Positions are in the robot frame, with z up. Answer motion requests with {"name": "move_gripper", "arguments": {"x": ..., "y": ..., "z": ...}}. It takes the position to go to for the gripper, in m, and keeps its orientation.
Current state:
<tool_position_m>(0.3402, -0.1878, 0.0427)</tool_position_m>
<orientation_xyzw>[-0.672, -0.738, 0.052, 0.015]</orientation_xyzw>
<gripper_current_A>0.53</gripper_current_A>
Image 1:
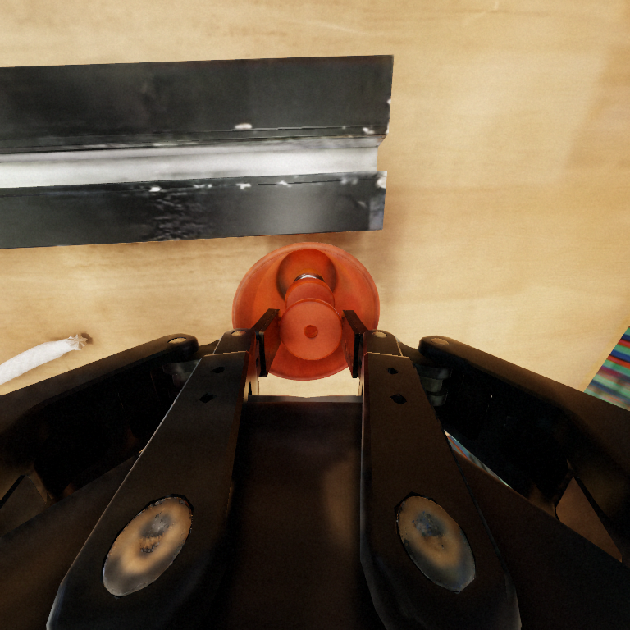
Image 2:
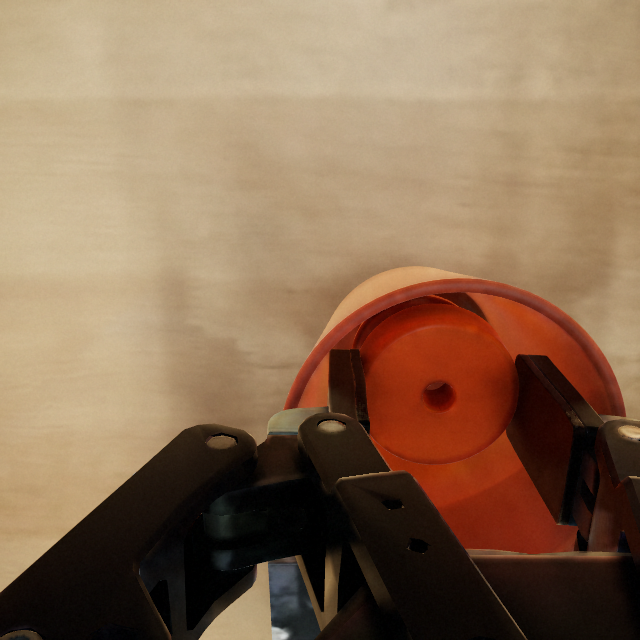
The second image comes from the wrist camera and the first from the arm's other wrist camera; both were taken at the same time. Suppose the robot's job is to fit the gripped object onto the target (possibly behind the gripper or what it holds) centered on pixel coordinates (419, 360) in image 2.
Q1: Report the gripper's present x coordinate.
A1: 0.3402

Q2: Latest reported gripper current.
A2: 0.53 A
